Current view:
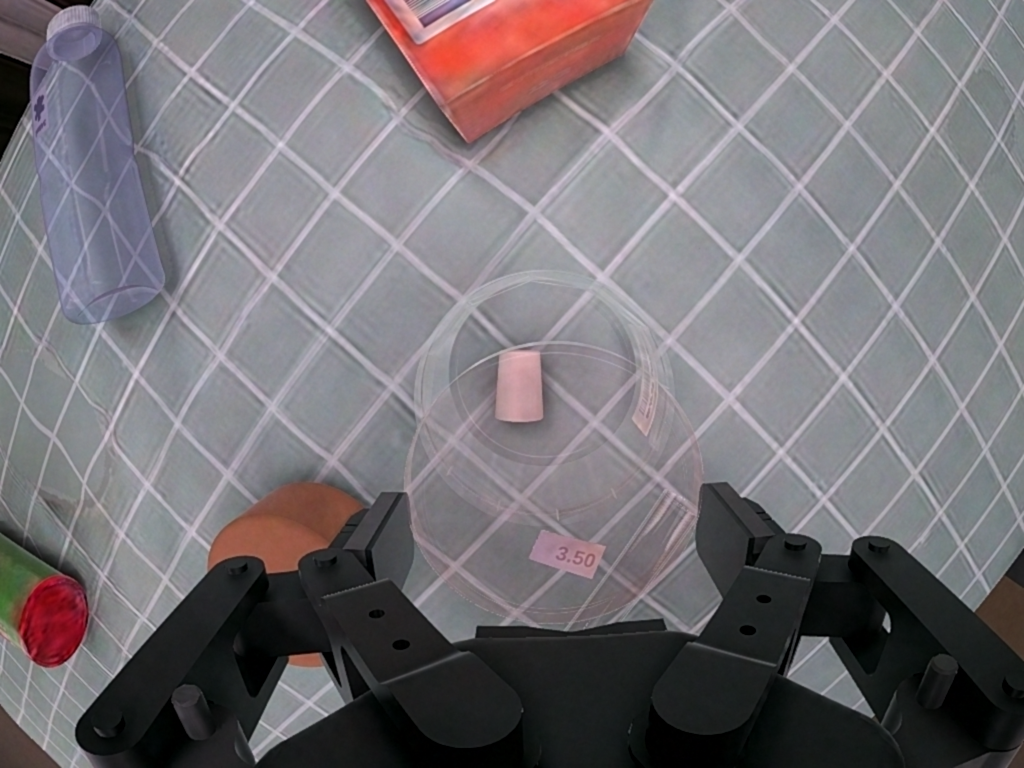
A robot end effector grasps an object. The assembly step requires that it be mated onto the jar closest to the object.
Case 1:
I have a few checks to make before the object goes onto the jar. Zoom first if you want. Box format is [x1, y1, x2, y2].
[350, 208, 910, 768]
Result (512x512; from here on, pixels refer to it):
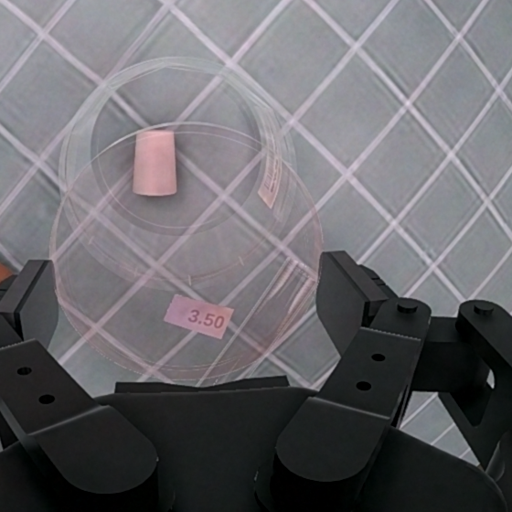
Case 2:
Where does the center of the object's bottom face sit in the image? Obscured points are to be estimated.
(186, 254)
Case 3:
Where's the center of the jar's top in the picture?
(178, 179)
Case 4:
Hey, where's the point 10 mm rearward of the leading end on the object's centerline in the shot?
(187, 266)
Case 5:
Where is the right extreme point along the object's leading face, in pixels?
(314, 238)
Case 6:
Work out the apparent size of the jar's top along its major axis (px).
228 px
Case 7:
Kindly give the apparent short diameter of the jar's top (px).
220 px
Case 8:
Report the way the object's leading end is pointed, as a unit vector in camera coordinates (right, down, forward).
[0.04, -0.16, 0.99]
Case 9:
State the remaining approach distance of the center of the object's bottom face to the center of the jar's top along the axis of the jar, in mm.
Can't tell exactly when looking along the axis: probably 3 to 20 mm. A side view would help.
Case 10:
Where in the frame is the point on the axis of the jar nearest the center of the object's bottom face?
(178, 186)
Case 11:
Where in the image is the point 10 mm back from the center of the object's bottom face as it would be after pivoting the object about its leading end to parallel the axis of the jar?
(187, 266)
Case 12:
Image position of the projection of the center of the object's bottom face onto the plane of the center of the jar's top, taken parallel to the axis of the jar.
(185, 243)
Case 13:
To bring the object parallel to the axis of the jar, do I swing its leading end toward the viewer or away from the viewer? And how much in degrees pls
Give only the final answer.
0 deg
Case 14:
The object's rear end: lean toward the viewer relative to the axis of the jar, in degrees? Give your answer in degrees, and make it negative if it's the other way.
0
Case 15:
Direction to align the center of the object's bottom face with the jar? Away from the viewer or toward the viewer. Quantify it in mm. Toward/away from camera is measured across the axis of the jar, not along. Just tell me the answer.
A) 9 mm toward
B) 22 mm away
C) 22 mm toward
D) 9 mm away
C
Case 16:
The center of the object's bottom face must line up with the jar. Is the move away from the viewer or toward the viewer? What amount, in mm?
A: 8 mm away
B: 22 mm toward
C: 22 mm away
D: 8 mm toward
B
